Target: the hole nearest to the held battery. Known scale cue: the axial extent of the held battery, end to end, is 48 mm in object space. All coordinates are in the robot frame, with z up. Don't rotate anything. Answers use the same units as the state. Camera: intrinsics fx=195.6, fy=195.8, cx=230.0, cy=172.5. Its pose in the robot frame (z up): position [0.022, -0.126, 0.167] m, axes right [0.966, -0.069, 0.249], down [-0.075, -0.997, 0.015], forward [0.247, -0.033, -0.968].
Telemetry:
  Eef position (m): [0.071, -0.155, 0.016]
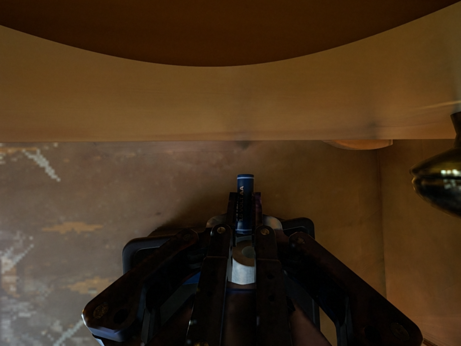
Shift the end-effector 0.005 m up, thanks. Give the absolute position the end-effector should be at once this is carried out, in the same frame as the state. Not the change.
[0.071, -0.155, 0.021]
